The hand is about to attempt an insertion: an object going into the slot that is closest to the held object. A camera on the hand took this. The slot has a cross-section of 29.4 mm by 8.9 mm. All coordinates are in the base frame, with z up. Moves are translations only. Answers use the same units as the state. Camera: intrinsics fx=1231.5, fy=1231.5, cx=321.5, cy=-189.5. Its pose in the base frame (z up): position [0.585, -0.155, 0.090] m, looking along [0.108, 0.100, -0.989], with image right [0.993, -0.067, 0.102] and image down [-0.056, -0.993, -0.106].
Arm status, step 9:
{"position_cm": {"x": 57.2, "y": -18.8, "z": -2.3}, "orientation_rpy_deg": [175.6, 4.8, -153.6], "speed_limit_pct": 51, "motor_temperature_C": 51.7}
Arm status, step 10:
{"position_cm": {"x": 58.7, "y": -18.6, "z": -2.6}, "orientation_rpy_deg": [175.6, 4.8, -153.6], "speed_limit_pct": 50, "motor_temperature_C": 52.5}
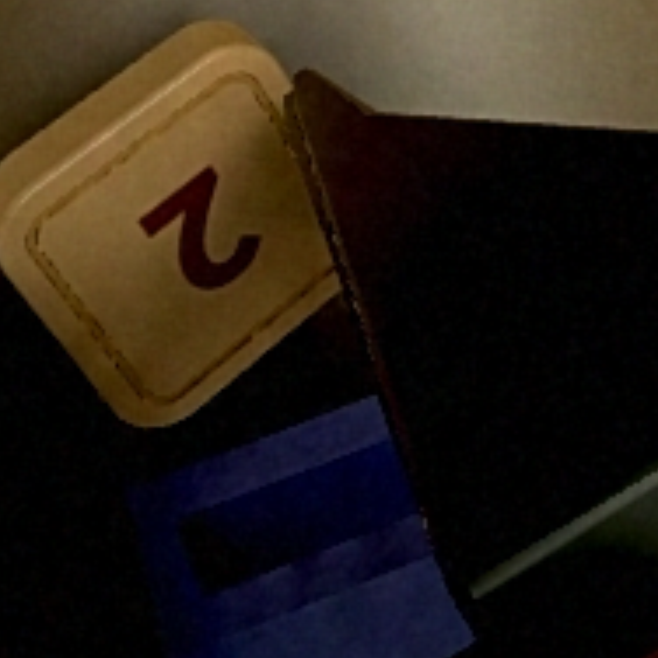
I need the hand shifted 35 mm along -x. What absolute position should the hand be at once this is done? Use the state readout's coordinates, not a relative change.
{"x": 55.2, "y": -18.6, "z": -2.6}

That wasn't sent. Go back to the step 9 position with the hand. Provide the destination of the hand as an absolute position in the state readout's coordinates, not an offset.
{"x": 57.2, "y": -18.8, "z": -2.3}

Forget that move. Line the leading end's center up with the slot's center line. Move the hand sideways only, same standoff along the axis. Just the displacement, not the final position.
{"x": 0.3, "y": -0.2, "z": 0.8}
